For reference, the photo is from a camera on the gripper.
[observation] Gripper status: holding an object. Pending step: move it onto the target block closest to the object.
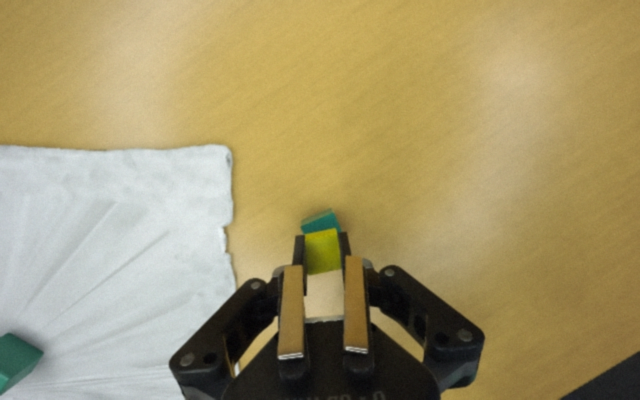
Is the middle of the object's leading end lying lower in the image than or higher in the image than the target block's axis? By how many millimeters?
4.9 mm lower
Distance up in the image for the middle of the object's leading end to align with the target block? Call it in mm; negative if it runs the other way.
4.9
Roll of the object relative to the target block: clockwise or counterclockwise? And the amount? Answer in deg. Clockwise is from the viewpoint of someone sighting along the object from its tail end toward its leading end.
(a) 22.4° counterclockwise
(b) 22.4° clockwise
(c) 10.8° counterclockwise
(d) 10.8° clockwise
d
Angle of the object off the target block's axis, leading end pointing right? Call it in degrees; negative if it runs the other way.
1.7
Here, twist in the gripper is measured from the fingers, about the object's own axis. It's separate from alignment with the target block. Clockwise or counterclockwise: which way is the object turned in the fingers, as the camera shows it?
counterclockwise
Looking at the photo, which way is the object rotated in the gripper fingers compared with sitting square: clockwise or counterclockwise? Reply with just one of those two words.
counterclockwise
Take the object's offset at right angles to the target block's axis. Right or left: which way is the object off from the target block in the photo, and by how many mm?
Left, 1.9 mm
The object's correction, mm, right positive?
1.9 mm
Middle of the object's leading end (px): (322, 248)
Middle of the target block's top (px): (323, 235)
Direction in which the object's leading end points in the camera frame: [-0.01, -0.16, 0.99]
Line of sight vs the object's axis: 18.1°
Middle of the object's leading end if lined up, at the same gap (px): (324, 241)
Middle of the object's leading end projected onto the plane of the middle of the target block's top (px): (321, 241)
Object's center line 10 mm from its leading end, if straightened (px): (322, 252)
